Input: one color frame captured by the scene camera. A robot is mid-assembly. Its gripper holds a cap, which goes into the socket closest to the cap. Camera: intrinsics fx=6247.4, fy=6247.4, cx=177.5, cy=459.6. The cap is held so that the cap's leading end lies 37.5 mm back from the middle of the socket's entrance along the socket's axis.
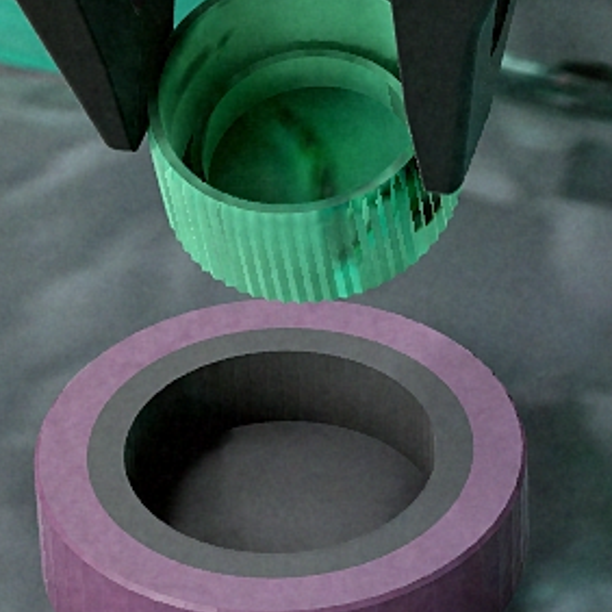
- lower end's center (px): [314, 181]
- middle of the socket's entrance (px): [280, 450]
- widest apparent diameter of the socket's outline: 313 px
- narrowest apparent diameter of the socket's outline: 202 px
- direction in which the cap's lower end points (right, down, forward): [0.14, 0.52, 0.84]
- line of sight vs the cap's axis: 34.6 degrees
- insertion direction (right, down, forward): [0.05, 0.76, 0.65]
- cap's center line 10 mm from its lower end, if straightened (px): [311, 105]
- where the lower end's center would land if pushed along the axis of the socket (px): [325, 455]
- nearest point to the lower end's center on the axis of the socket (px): [267, 176]
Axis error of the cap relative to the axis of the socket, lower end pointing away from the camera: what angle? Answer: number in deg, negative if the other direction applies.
18.0
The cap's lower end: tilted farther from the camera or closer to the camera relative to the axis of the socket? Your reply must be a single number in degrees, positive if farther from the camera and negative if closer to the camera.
18.0
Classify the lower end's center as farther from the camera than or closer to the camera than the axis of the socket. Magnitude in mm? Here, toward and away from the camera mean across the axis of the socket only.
1.2 mm closer
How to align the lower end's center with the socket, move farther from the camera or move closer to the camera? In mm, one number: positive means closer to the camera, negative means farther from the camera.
-1.2
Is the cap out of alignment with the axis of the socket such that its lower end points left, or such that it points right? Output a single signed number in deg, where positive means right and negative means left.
5.7
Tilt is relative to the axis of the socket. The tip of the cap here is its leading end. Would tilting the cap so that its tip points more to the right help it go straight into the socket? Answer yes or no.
no
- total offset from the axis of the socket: 5.0 mm
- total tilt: 18.8 degrees
